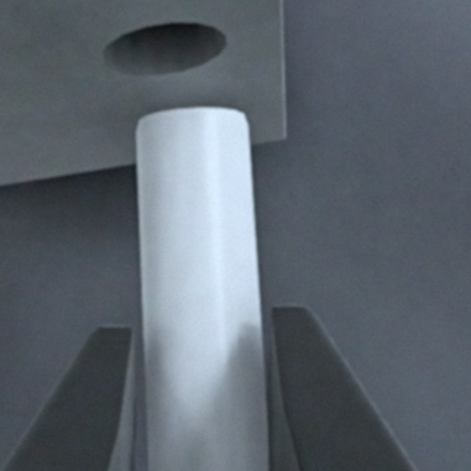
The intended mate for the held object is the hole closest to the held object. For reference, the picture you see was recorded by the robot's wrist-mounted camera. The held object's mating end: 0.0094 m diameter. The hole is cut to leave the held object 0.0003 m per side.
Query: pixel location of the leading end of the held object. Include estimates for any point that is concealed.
[192, 118]
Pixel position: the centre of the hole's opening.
[164, 49]
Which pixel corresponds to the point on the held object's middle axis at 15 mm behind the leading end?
[201, 301]
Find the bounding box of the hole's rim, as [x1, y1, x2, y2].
[101, 22, 226, 75]
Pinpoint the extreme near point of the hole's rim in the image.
[160, 23]
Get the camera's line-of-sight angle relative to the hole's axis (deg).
66
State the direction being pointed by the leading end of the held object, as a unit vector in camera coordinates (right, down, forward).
[-0.05, -0.94, 0.35]
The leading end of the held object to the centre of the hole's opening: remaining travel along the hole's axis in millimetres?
2.6 mm
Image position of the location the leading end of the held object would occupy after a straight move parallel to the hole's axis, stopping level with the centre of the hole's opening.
[187, 90]
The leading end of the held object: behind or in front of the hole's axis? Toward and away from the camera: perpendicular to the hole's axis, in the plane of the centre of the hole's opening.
behind
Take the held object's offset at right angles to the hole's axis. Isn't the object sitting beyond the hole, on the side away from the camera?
Yes
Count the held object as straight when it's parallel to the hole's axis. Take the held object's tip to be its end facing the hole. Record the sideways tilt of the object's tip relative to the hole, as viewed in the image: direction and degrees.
Right, 6°
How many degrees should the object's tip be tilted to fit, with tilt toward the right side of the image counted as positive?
-6°
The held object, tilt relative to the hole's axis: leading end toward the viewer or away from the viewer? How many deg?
9° toward
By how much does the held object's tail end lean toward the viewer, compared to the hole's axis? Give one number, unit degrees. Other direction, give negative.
-9
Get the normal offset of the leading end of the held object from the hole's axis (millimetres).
9.4
